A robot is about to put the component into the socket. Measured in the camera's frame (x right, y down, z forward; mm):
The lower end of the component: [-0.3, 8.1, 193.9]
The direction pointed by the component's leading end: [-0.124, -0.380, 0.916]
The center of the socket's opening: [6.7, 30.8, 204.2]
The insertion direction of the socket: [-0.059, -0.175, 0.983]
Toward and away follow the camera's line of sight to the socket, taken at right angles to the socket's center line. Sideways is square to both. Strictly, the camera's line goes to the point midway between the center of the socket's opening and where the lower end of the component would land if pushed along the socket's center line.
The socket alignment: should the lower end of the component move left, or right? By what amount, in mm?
1 mm right
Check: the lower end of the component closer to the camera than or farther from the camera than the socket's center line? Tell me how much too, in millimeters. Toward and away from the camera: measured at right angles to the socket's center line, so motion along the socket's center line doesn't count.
25 mm closer
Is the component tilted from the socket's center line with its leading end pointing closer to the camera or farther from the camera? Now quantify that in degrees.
13° closer
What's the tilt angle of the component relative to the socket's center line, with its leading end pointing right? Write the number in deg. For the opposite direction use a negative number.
-1
